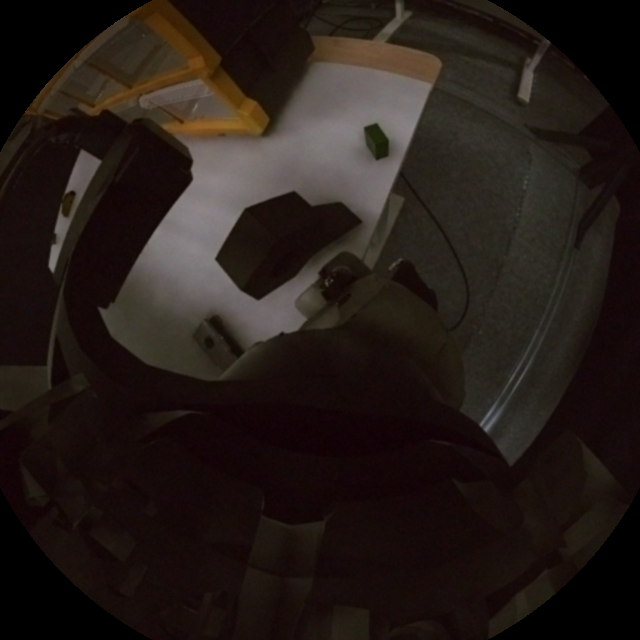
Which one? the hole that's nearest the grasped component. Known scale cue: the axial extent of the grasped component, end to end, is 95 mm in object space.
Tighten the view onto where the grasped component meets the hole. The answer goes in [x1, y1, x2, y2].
[240, 200, 350, 310]
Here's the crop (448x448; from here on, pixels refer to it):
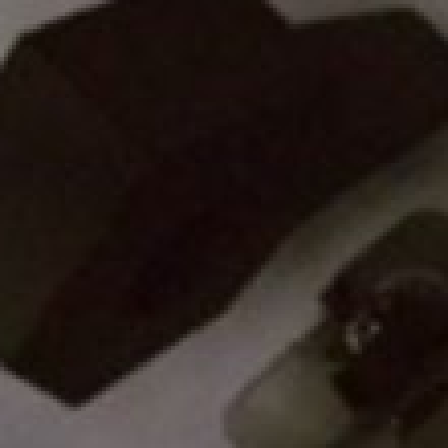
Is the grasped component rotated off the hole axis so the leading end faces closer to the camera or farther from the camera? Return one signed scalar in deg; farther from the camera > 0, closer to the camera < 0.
-12.7
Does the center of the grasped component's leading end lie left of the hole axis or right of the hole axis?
Left
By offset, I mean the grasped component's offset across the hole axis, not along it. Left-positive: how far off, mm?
2 mm
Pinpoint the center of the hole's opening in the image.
(195,254)
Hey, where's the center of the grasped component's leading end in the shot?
(274,361)
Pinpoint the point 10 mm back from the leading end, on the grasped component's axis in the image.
(317,407)
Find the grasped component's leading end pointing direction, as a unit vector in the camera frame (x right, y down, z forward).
[-0.68, -0.72, -0.14]
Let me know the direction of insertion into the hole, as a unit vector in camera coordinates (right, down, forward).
[-0.67, -0.73, 0.08]
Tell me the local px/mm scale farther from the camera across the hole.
2.0
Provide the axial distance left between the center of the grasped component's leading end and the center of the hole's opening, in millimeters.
21 mm
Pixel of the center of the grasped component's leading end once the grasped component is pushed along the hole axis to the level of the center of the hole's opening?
(188,269)
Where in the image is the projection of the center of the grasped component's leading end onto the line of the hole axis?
(283,348)
